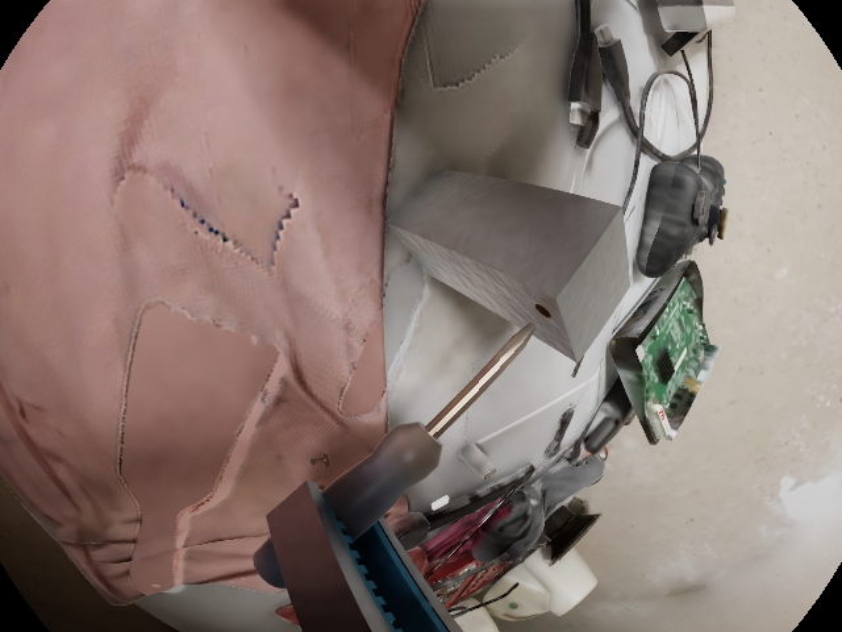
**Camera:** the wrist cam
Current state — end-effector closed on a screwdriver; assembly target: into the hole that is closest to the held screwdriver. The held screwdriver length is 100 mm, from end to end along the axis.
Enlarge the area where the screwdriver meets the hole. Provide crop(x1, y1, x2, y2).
crop(430, 260, 580, 410)
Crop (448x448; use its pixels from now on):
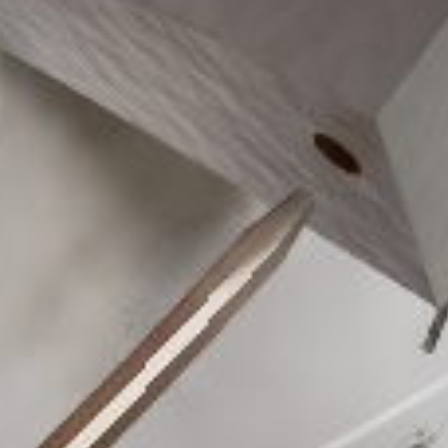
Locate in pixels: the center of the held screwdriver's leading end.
[309, 194]
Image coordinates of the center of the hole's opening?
[337, 154]
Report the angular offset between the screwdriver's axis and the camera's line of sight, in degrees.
72°
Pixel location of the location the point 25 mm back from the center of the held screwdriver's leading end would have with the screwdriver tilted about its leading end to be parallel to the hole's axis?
[111, 428]
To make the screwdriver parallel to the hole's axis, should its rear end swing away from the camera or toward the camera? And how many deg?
away, 2°
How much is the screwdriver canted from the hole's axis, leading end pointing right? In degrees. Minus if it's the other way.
2
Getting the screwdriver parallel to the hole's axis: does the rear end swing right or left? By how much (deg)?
right, 2°
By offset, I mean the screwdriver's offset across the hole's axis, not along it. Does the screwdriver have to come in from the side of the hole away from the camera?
Yes
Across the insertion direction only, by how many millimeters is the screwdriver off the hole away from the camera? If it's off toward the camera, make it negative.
+8.1 mm
